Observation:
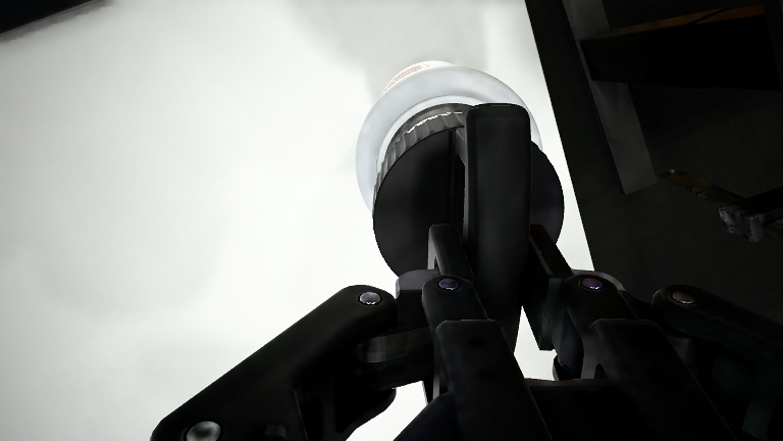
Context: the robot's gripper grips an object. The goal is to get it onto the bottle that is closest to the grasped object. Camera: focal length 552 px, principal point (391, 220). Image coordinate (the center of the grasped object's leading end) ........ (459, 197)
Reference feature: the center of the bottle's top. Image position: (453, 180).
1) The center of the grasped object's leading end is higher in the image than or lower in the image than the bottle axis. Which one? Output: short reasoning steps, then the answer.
Leading end at (459, 197), bottle at (453, 180)
Gap along the axis ≈ 15.3 mm
Pushed straight on, it lands at (456, 188)
Its miss has a component of 7.7 px toward the bottom of the picture
Scale that way ≈ 2.34 px/mm
Offset = 7.7 / 2.34 = 3.3 mm
So: lower
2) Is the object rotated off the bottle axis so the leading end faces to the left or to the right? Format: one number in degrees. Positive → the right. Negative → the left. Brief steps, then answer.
Leading end at (459, 197)
50 mm back along its center line: (483, 255)
If it were straight, that would be at (473, 238)
The difference has a component of 11.1 px to the right
At about 3.26 px/mm, that's 11.1 / 3.26 = 3.4 mm
Its rear end leans asin(3.4 / 50) = 4° that way, so its leading end points to the left
So: -4
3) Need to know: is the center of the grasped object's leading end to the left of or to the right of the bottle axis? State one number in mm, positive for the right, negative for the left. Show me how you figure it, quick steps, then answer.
Leading end at (459, 197), bottle at (453, 180)
Gap along the axis ≈ 15.3 mm
Pushed straight on, it lands at (456, 188)
Its miss has a component of 3.3 px to the right
Scale that way ≈ 2.4 px/mm
Offset = 3.3 / 2.4 = 1.4 mm
So: 1.4
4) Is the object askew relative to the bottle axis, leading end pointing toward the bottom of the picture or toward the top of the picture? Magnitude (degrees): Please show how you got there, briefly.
Leading end at (459, 197)
50 mm back along its center line: (483, 255)
If it were straight, that would be at (473, 238)
The difference has a component of 17.9 px toward the bottom of the picture
At about 3.07 px/mm, that's 17.9 / 3.07 = 5.8 mm
Its rear end leans asin(5.8 / 50) = 7° that way, so its leading end points toward the top of the picture
So: up, 7 degrees
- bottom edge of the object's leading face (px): (455, 273)
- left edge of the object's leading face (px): (373, 198)
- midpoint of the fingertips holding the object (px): (484, 253)
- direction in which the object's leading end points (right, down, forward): [-0.03, -0.40, 0.92]
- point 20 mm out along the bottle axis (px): (457, 192)
